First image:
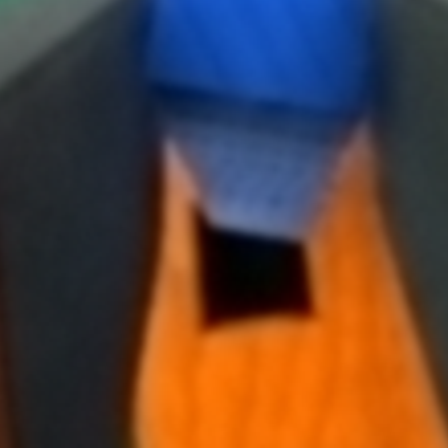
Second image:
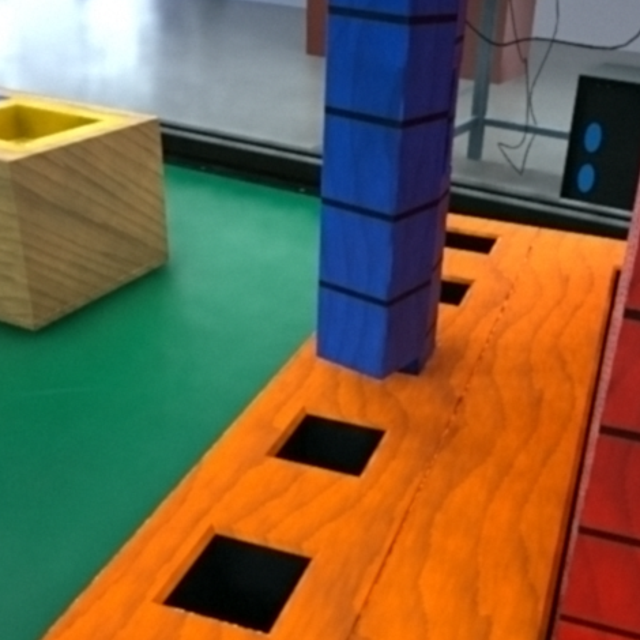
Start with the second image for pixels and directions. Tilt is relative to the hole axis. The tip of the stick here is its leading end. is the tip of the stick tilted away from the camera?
no
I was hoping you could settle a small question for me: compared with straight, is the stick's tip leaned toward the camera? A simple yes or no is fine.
Yes
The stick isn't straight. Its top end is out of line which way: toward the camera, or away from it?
away
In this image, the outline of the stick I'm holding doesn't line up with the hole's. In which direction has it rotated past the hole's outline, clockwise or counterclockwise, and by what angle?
Clockwise, 16°.
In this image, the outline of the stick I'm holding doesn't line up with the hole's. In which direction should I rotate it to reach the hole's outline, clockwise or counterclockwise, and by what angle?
Counterclockwise, 16°.
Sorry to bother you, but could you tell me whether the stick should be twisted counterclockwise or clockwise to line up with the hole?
Counterclockwise
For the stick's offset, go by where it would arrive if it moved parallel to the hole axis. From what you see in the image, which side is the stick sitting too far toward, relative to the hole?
The right
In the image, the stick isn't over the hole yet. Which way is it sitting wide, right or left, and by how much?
Right, 6.2 mm
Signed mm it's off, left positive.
-6.2 mm
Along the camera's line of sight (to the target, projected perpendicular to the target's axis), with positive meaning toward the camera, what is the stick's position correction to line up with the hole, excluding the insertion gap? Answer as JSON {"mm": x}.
{"mm": 8.2}
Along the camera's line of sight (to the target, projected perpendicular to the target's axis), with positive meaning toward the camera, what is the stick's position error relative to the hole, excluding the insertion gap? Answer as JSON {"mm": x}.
{"mm": -8.2}
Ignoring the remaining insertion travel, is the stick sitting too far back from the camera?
Yes.
